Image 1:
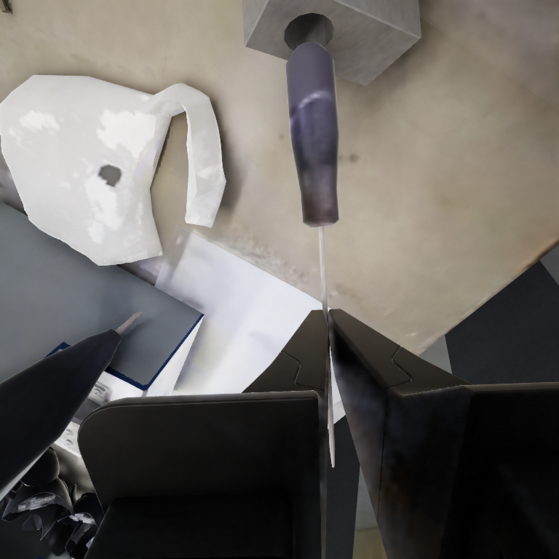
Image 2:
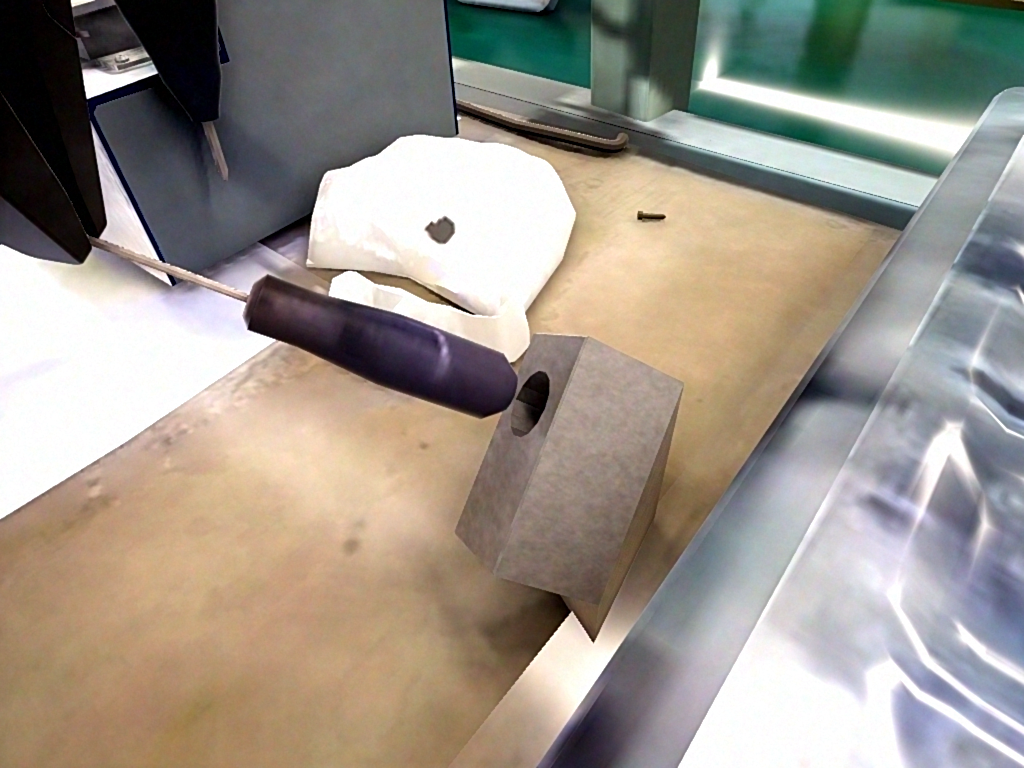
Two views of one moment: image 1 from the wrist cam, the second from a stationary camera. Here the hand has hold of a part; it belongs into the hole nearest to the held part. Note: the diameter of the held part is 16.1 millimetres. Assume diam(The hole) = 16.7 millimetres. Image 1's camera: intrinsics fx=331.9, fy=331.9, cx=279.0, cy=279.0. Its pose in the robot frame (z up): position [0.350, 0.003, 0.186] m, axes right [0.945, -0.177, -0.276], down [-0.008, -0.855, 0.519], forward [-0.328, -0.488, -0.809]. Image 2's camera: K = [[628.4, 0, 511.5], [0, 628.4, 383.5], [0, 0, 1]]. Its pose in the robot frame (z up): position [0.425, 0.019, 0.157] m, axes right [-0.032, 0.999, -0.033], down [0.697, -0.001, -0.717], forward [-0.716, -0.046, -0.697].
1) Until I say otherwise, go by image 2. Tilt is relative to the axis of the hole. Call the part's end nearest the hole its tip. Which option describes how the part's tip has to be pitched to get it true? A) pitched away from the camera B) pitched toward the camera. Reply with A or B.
A
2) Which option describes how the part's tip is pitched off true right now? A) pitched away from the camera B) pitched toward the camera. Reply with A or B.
B
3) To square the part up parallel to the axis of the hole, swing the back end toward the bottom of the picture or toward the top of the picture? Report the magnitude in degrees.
3° up
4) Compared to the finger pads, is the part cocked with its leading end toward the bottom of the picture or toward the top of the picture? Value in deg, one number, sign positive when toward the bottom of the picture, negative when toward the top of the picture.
-1
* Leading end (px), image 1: (308, 52)
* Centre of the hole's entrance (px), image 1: (308, 34)
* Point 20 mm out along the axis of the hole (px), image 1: (311, 92)
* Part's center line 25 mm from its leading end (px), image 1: (313, 127)
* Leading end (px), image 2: (507, 392)
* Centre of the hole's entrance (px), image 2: (529, 403)
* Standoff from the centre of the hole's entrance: 0.6 cm
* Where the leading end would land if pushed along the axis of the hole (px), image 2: (530, 401)
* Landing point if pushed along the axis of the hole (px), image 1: (307, 34)
